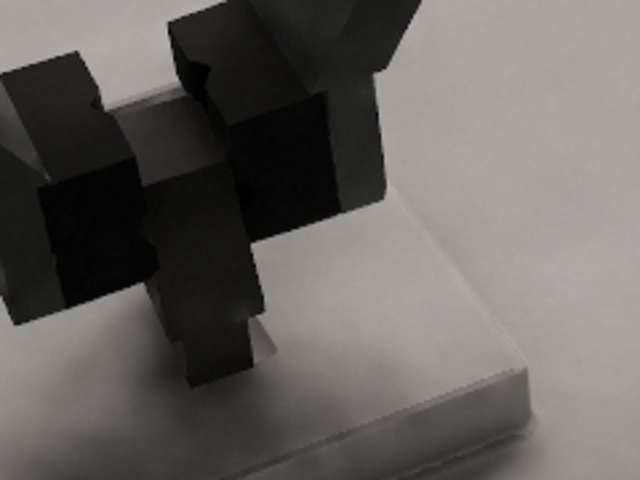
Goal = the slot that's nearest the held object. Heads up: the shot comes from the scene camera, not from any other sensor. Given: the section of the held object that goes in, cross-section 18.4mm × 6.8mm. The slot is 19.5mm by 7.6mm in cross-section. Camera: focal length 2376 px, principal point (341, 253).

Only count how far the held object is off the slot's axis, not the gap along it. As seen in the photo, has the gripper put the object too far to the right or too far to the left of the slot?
It has put it too far to the left.
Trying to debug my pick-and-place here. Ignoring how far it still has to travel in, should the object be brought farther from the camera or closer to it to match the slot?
Farther
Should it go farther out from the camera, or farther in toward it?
Farther out from the camera, 2.2 mm.
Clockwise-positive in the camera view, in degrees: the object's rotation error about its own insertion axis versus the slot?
3°
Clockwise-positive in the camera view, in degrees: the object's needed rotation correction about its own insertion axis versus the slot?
-3°
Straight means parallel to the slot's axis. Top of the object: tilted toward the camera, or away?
Toward
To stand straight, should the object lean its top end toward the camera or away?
away
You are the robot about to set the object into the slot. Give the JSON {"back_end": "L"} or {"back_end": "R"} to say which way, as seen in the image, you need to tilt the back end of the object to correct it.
{"back_end": "L"}
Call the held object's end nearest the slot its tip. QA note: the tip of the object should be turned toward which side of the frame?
Right
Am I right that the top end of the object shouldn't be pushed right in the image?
Yes
